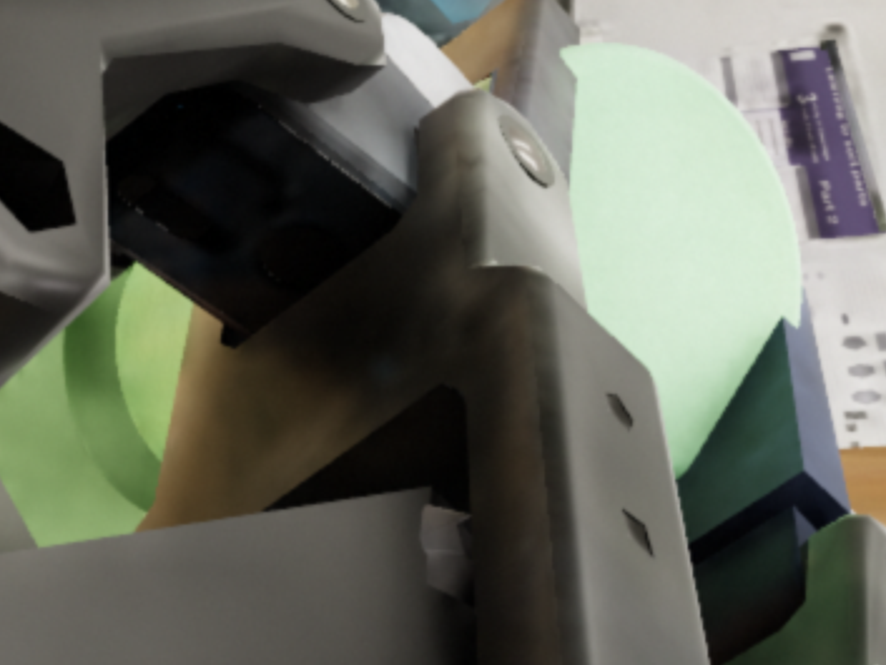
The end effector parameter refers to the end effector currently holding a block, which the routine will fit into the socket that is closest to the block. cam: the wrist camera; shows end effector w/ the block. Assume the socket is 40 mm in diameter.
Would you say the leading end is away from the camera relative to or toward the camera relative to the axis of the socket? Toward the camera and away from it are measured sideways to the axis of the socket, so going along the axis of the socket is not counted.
away

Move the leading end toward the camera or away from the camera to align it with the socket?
toward
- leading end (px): (261, 345)
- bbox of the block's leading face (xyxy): [112, 187, 398, 509]
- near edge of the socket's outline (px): (63, 368)
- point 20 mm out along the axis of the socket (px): (314, 344)
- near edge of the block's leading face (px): (111, 361)
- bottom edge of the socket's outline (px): (223, 526)
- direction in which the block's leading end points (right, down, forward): [-0.50, 0.22, 0.84]
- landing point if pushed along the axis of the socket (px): (220, 349)
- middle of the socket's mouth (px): (209, 354)
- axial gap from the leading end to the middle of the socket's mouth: 8 mm
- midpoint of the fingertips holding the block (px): (582, 200)

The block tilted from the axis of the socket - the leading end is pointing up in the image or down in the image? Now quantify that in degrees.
down, 3°
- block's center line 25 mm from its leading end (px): (365, 321)

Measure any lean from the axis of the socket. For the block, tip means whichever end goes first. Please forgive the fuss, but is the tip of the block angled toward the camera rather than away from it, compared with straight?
No

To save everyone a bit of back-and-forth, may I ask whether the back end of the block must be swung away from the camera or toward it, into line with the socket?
Away
